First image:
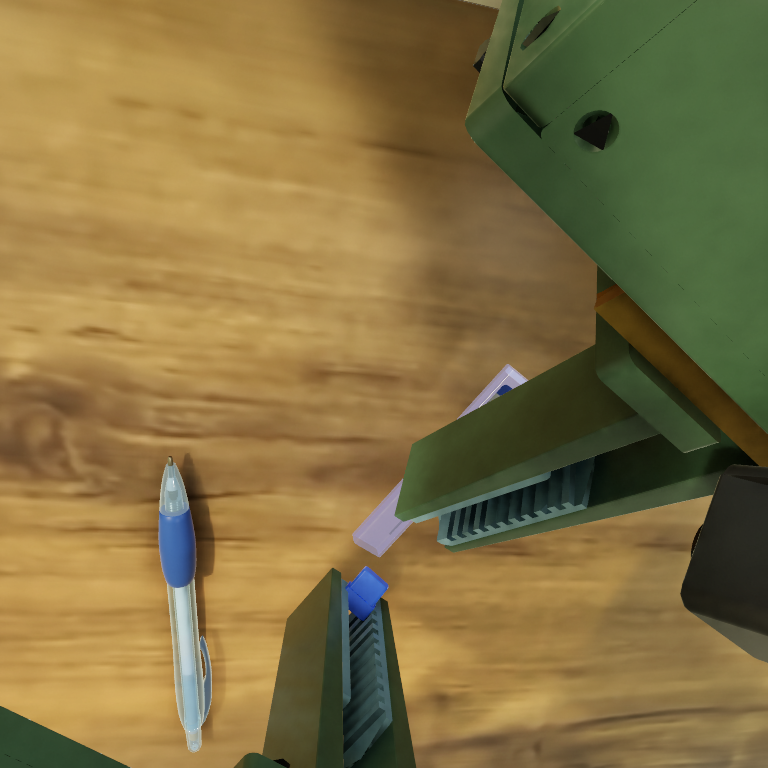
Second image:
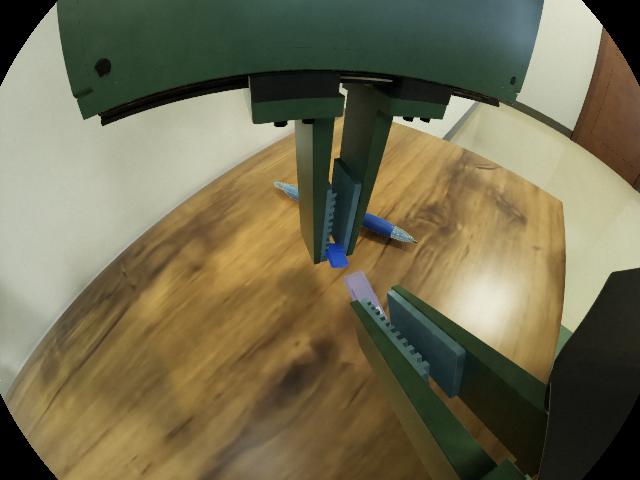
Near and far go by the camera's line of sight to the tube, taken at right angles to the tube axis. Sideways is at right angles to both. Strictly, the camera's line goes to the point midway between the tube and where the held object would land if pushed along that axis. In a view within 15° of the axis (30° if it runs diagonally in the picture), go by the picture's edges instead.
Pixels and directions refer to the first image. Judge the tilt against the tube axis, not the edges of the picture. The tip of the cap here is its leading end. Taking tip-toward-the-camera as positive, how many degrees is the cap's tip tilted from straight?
-5 degrees
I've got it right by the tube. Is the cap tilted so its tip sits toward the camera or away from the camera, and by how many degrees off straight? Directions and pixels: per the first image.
Tip away from the camera, 5°
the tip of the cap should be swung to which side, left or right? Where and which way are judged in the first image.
right
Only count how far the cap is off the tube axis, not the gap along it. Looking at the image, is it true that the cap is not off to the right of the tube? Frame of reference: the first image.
No
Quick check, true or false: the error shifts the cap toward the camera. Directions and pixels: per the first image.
True
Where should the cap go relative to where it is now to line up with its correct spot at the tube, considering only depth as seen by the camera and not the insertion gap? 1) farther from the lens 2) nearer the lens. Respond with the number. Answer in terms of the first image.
1
